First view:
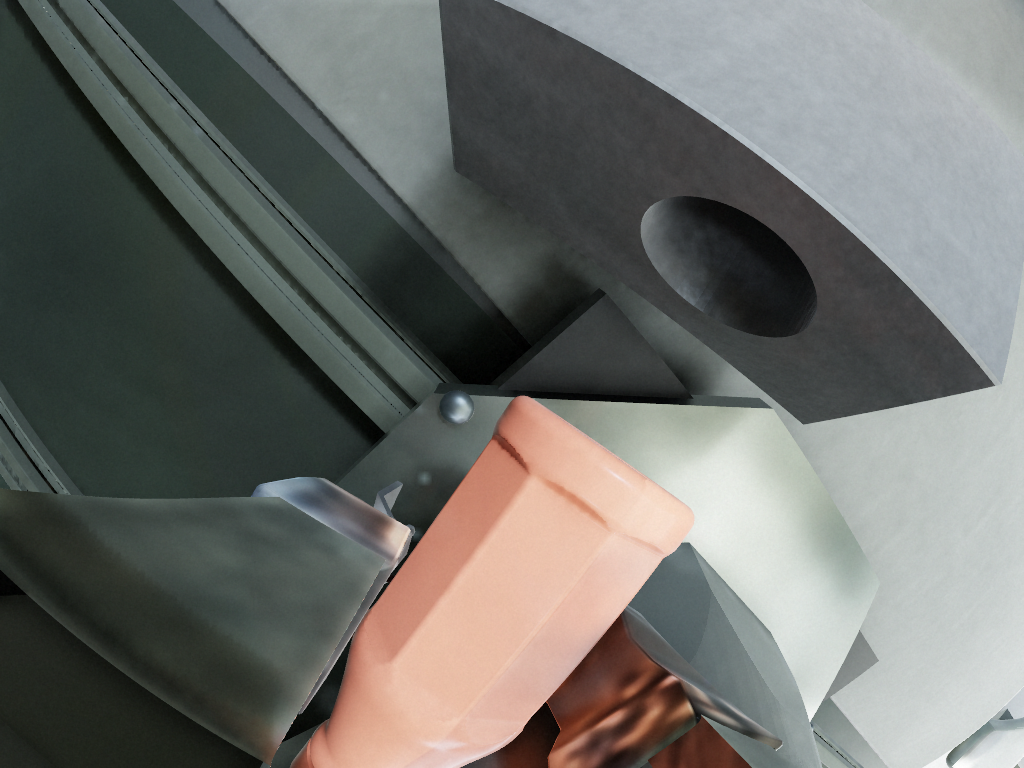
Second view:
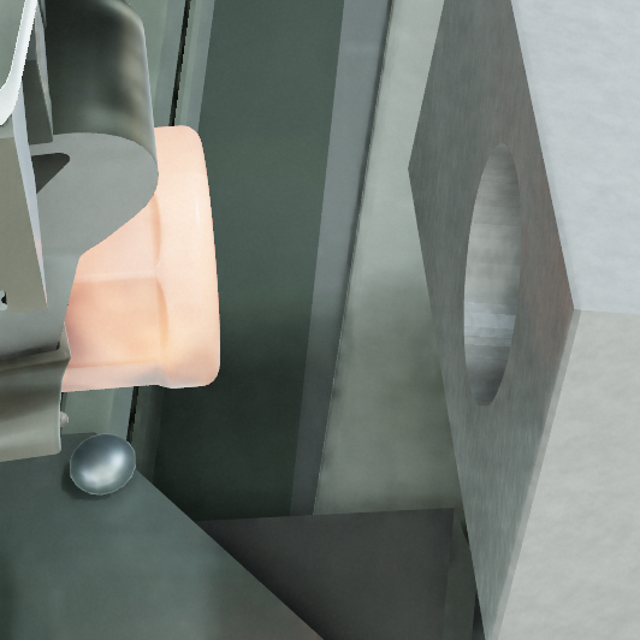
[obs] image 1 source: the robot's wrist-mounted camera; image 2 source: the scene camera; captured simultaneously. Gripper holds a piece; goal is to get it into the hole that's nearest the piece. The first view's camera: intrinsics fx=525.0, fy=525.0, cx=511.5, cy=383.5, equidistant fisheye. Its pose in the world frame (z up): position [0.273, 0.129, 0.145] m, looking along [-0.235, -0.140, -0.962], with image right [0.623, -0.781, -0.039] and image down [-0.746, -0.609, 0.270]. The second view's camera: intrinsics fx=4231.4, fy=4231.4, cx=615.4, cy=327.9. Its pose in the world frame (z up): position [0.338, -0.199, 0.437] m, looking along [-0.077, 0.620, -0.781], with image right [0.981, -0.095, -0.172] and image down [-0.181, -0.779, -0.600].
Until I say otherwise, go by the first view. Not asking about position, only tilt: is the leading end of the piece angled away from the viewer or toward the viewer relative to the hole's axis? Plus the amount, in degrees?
10° toward

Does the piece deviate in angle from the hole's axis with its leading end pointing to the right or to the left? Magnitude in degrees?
0°
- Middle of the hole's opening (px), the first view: (725, 272)
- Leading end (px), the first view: (610, 452)
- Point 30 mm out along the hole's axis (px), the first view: (619, 438)
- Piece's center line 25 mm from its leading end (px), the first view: (502, 599)
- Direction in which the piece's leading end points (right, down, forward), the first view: [0.57, -0.82, -0.01]
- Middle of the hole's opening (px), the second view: (491, 275)
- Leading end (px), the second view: (209, 254)
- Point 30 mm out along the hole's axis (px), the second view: (228, 256)
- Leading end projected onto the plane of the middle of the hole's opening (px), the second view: (491, 275)
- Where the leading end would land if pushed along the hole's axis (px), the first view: (725, 272)

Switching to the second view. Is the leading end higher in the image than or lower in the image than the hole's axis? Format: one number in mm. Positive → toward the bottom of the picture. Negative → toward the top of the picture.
0
